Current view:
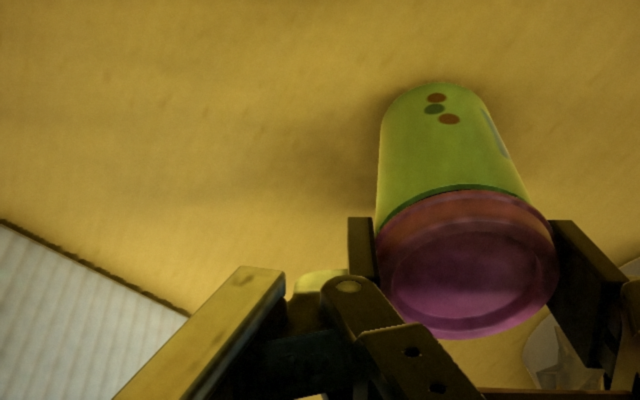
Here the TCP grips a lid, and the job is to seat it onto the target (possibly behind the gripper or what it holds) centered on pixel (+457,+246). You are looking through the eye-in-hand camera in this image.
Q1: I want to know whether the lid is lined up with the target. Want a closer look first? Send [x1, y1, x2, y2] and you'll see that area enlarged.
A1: [330, 60, 610, 340]
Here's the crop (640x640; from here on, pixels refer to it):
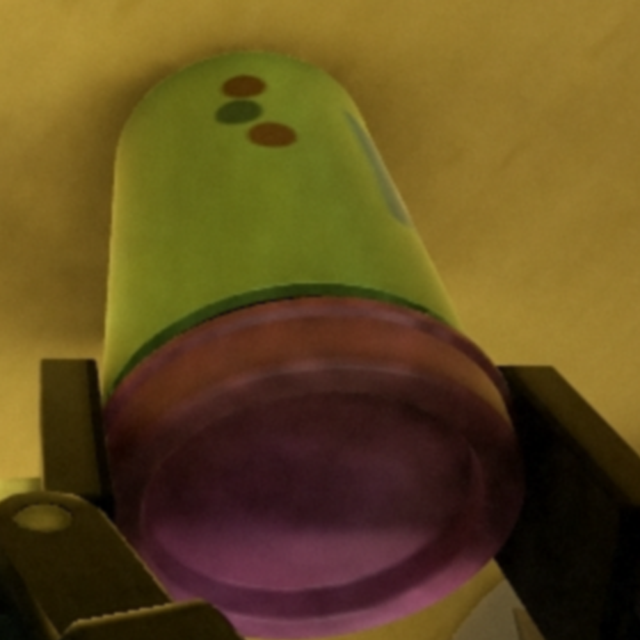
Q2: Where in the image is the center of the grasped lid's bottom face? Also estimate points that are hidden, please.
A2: x=297, y=455
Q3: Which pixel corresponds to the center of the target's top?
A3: x=290, y=427
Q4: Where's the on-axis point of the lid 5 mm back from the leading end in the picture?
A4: x=304, y=487
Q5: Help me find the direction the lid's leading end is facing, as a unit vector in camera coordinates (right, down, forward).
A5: [0.02, -0.65, 0.76]
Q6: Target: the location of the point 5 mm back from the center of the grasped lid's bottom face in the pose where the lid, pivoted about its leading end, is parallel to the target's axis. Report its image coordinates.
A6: x=303, y=488
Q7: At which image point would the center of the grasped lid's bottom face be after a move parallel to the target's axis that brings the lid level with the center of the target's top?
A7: x=293, y=437
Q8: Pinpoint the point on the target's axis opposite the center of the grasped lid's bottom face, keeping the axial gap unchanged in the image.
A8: x=294, y=445
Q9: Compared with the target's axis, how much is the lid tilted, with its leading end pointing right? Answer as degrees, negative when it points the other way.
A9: -1
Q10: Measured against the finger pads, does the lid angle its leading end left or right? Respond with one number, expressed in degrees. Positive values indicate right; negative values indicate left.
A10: -1
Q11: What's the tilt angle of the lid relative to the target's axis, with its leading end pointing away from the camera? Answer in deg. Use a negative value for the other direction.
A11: 1
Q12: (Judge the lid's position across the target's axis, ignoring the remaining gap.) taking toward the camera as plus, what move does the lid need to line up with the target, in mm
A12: +1.8 mm
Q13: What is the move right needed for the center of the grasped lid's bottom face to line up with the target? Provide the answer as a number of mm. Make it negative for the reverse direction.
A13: -0.1
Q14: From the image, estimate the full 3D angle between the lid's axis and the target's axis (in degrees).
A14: 1°
